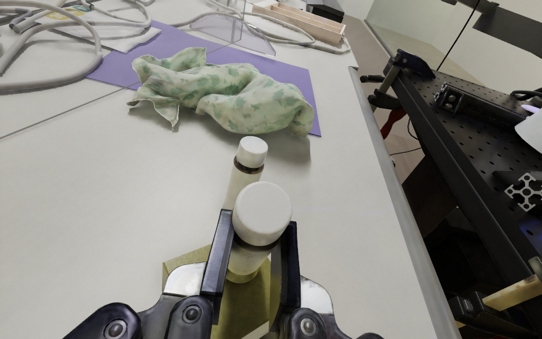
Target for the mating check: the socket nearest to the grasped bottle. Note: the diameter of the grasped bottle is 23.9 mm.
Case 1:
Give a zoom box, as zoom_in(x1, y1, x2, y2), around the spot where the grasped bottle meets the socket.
zoom_in(130, 110, 340, 320)
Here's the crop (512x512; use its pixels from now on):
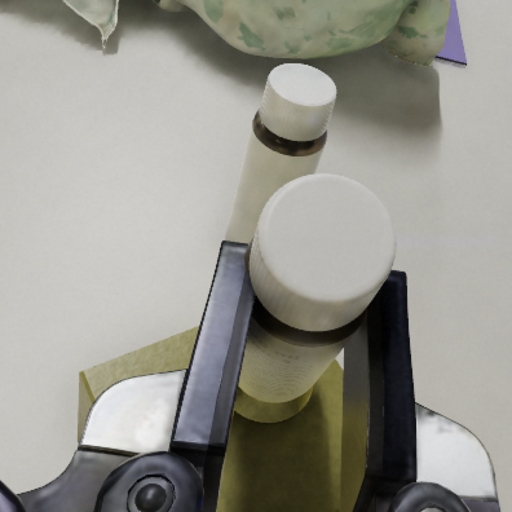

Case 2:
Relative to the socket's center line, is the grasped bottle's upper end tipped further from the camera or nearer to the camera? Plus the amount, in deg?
19 degrees nearer

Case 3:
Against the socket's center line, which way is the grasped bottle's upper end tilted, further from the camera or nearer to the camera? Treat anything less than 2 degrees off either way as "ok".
Nearer

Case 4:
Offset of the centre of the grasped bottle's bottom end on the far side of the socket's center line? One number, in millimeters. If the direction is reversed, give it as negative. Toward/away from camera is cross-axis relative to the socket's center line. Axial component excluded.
0.5

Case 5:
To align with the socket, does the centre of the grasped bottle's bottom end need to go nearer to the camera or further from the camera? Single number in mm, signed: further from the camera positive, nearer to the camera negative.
-0.5
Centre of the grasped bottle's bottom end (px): (275, 353)
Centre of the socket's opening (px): (266, 374)
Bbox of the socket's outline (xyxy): [217, 331, 313, 422]
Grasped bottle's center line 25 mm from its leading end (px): (287, 327)
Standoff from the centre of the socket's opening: 9.6 mm
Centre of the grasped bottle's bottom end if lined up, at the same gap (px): (273, 355)
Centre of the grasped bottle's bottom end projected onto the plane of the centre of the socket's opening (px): (267, 373)
